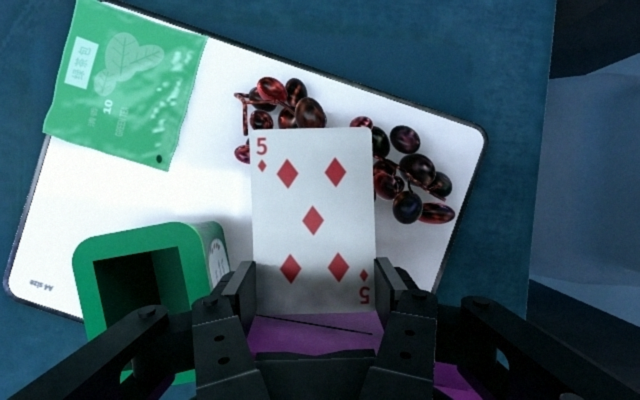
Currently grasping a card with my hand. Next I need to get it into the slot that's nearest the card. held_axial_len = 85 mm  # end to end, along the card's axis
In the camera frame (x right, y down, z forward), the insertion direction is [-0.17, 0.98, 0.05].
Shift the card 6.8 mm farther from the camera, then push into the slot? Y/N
No. Swing the card's tail end 12° right and 2° closer to the camera, pivoting on its leading end. Then make that move, and slide it straight in.
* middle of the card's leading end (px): (316, 313)
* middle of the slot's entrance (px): (314, 324)
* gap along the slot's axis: 8.2 mm
